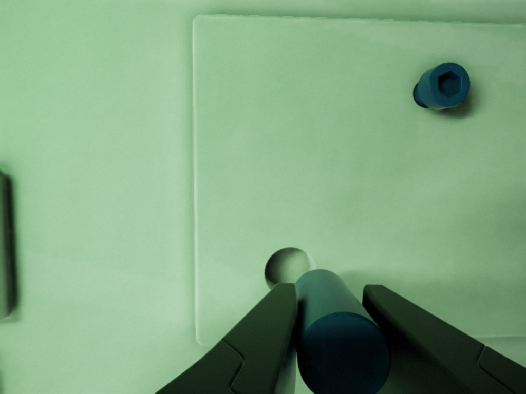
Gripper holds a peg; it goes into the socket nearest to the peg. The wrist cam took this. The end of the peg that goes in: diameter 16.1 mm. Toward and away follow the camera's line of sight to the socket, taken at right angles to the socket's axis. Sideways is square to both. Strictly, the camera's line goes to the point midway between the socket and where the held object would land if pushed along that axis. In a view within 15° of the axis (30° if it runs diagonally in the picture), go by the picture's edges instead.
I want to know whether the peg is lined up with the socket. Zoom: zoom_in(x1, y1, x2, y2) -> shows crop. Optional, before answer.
zoom_in(210, 154, 450, 394)
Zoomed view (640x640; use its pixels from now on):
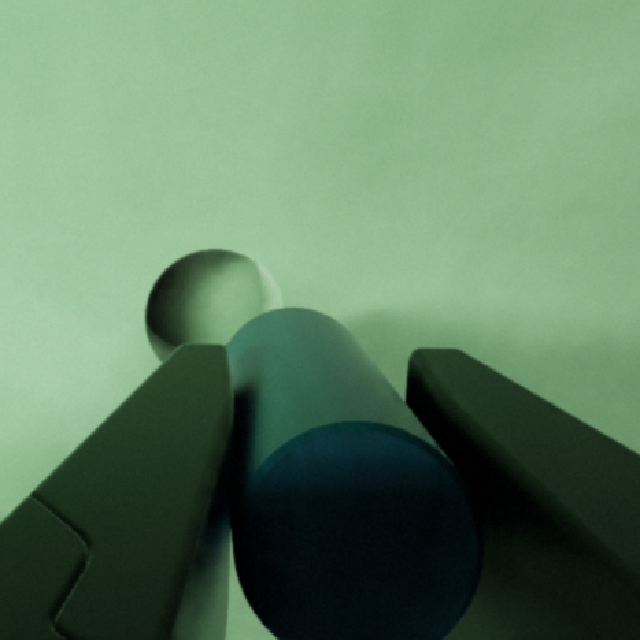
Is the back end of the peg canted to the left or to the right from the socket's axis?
Left
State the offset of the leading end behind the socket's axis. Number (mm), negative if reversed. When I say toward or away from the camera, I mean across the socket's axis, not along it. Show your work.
Leading end at [293, 382], socket at [214, 316]
Gap along the axis ≈ 22.4 mm
Pushed straight in, it lands at [255, 325]
Its miss has a component of 28.1 px away from the viewer
Scale that way ≈ 7.86 px/mm
Offset = 28.1 / 7.86 = 3.6 mm
Final answer: +3.6
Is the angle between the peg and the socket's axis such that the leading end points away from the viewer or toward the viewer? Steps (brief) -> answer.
If it were straight, the peg would be seen about 22° from end-on
It's seen about 13° from end-on
Its back end leans 22 - 13 = 9° toward the viewer, so its leading end points away from the viewer
Final answer: Away
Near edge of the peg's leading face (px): [254, 316]
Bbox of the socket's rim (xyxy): [146, 250, 281, 382]
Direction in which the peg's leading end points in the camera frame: [0.04, 0.00, 1.00]
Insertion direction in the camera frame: [-0.08, -0.10, 0.99]
